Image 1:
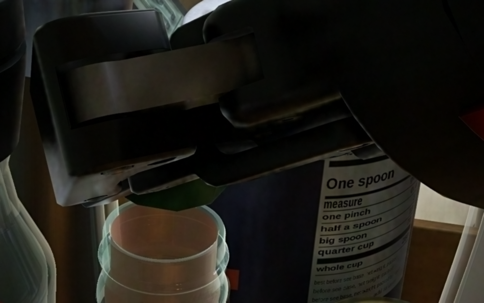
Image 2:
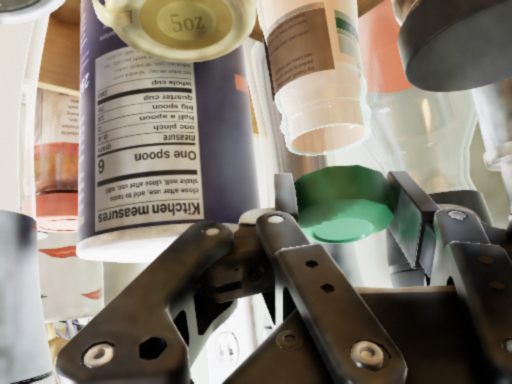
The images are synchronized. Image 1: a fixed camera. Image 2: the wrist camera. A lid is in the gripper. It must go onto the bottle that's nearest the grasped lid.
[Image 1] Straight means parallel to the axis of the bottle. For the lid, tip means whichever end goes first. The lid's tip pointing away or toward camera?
away

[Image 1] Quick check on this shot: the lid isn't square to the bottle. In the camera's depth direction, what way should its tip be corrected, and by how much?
Toward the camera, 11.1°

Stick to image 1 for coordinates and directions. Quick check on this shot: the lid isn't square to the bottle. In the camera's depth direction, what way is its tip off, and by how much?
Away from the camera, 11.1°

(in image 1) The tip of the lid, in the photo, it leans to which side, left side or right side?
left

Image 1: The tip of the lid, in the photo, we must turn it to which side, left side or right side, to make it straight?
right

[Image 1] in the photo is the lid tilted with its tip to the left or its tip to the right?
left

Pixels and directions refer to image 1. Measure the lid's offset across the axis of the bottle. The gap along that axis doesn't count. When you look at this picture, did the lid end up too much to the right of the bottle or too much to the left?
left

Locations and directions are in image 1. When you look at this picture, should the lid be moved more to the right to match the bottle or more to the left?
right

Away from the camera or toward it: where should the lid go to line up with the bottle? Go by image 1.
Toward it

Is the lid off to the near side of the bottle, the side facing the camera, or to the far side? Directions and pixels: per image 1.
far
